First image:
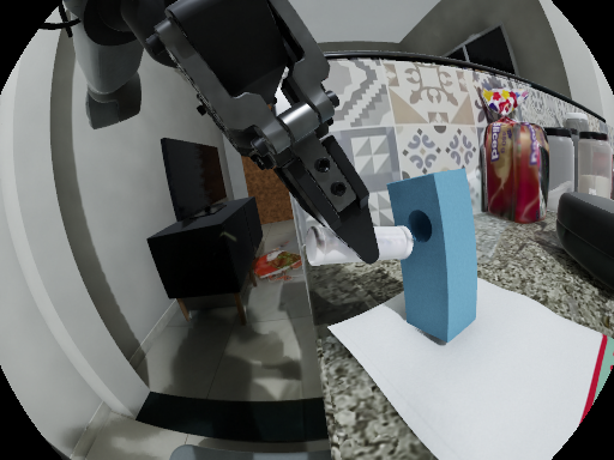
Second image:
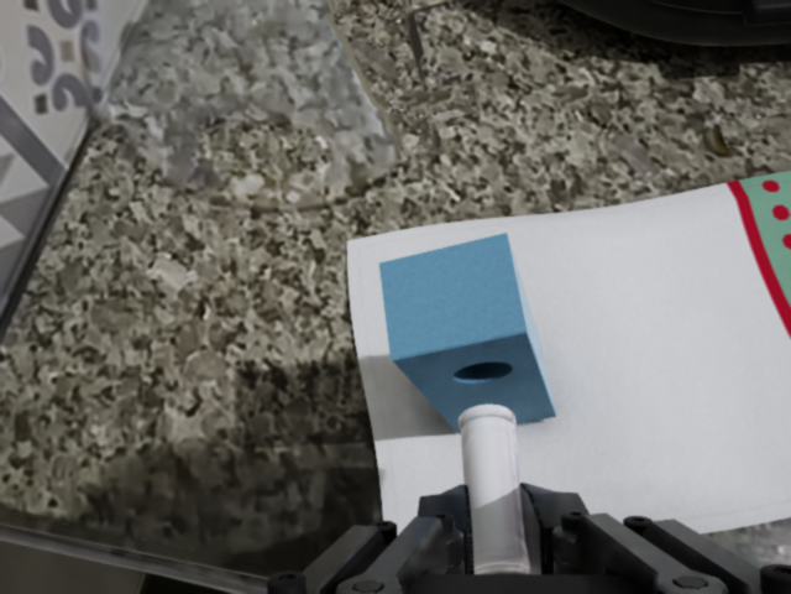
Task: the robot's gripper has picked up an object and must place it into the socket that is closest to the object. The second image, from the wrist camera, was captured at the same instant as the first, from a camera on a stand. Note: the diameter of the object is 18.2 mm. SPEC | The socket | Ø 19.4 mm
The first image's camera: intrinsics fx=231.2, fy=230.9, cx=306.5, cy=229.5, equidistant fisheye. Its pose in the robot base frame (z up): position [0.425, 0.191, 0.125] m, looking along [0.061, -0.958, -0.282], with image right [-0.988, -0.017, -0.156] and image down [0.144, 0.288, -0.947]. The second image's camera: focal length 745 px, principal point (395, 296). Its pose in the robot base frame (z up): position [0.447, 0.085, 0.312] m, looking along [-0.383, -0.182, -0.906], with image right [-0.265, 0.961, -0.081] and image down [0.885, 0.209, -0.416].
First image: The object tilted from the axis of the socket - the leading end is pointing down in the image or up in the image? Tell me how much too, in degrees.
Down, 14 deg
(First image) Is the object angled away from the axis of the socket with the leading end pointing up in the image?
No
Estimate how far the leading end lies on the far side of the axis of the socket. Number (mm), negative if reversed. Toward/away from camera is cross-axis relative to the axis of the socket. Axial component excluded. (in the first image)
3.5
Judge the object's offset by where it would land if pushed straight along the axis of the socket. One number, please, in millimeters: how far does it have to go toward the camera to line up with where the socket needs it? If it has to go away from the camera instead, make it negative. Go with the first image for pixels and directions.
+3.5 mm
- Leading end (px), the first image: (402, 242)
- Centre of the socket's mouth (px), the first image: (419, 226)
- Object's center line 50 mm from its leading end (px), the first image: (317, 245)
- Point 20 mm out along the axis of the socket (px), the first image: (394, 235)
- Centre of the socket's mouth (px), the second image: (482, 372)
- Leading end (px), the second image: (486, 417)
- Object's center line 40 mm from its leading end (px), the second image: (497, 540)
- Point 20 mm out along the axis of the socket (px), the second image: (493, 433)
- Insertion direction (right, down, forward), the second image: [-0.11, -0.90, 0.42]
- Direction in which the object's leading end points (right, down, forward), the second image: [-0.01, -0.79, 0.61]
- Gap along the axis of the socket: 13.0 mm
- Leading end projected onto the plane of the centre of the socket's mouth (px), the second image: (479, 379)
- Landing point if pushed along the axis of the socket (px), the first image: (418, 236)
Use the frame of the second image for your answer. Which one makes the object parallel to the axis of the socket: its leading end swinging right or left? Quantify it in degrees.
Left, 4 deg
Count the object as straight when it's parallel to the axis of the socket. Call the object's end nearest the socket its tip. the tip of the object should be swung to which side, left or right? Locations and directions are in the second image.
left
